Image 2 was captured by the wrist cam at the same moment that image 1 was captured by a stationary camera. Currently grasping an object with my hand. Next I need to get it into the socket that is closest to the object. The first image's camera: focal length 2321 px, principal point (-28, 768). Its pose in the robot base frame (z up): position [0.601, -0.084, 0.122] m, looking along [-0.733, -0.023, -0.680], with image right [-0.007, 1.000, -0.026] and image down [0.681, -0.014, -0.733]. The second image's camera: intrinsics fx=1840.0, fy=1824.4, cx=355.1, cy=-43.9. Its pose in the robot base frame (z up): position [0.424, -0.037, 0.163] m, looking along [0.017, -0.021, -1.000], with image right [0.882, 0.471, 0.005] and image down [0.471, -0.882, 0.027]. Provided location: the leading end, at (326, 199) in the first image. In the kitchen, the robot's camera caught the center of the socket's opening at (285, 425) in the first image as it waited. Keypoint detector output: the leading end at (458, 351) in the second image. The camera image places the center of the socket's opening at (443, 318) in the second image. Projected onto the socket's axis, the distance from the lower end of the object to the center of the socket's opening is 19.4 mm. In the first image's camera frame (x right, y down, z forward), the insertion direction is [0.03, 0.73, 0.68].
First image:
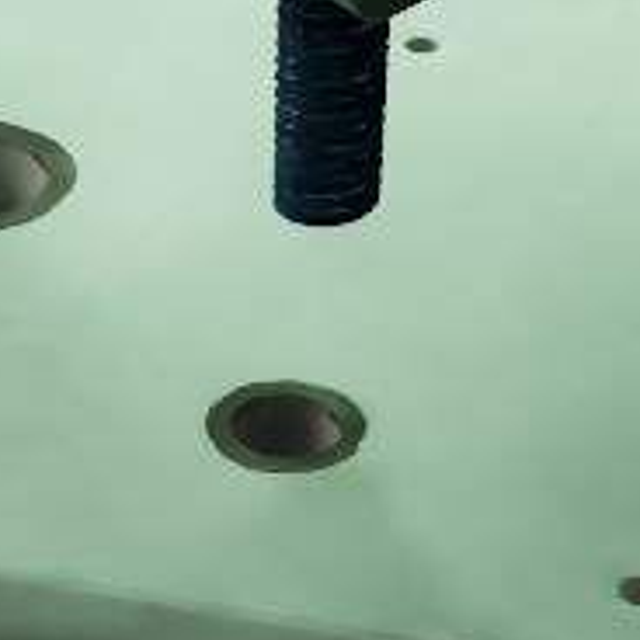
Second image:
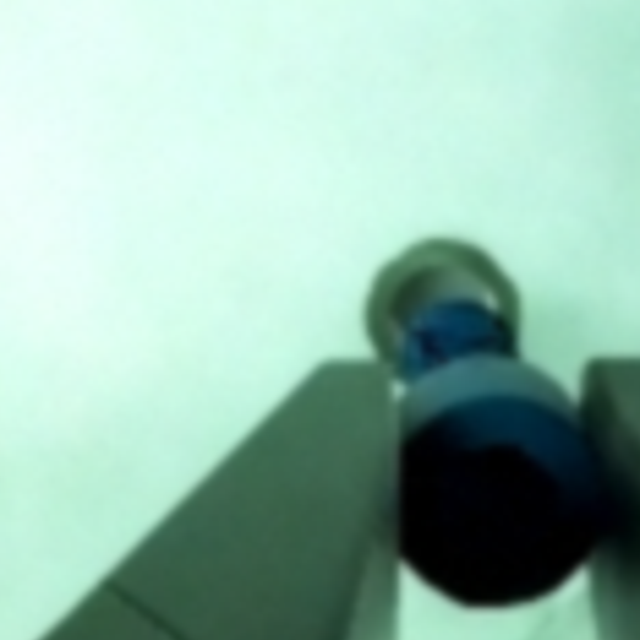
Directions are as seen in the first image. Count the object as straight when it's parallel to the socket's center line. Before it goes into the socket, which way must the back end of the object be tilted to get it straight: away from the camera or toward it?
The back end must be tilted 3° away from the camera.
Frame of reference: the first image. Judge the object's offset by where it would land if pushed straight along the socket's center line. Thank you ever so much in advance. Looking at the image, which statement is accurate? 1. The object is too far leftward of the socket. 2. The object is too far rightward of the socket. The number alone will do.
2
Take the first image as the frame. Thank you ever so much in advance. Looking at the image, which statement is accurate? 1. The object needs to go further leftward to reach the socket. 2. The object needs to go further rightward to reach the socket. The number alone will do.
1
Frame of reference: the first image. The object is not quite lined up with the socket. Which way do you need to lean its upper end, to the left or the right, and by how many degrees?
To the right, 2°
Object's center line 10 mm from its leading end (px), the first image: (331, 75)
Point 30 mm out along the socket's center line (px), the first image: (313, 70)
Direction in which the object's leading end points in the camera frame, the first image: [0.07, 0.70, 0.71]
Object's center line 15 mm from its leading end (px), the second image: (477, 424)
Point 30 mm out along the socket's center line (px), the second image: (467, 422)
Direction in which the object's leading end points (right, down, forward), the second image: [-0.02, -0.09, 1.00]
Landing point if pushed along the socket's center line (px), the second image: (444, 293)
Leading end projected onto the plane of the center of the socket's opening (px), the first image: (307, 418)
